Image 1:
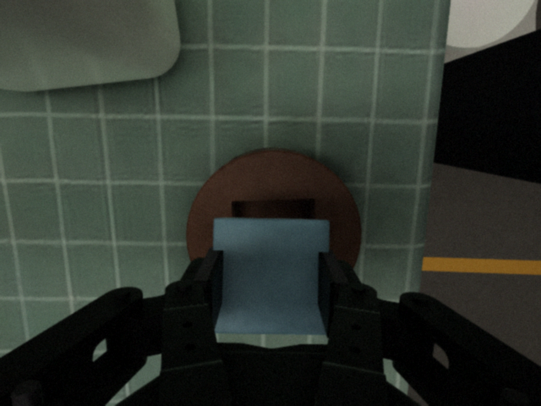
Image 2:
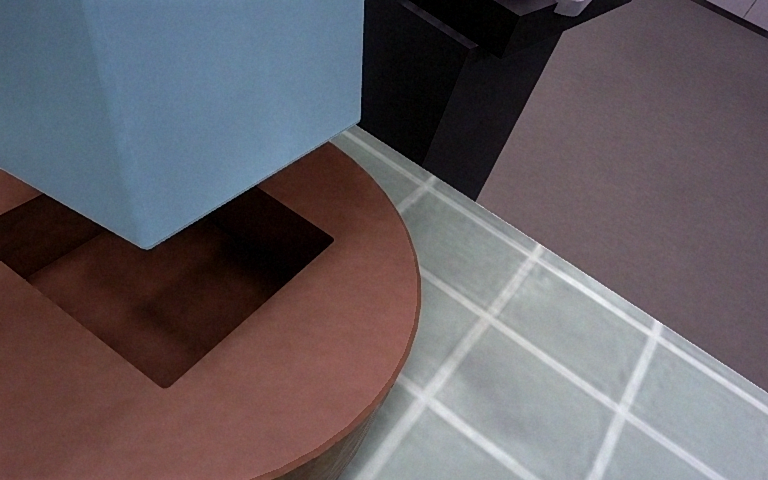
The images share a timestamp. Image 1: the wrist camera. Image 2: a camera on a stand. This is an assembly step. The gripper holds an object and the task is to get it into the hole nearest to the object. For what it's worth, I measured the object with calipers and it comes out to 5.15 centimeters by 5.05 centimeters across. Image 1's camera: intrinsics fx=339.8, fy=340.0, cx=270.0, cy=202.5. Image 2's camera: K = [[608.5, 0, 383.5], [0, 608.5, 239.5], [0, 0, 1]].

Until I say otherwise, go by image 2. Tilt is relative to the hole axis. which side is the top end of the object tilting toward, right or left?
left
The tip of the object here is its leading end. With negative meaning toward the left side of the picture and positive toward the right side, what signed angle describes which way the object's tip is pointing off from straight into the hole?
+11°
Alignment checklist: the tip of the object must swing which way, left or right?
left
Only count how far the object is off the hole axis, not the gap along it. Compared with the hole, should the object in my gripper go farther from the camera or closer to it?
It should go farther from the camera.
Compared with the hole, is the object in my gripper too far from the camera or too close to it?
It's too close to the camera.
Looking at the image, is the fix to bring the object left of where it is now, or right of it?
The fix is to bring it right.
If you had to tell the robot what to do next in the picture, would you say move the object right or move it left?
I'd say move it right.
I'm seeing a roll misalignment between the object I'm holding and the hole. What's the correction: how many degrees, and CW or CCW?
3° CCW
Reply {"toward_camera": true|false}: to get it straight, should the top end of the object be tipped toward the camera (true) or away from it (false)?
{"toward_camera": true}
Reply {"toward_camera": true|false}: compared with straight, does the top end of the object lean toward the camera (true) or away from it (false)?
{"toward_camera": false}
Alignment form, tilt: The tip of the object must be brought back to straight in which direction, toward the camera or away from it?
The tip must be brought back 10° away from the camera.
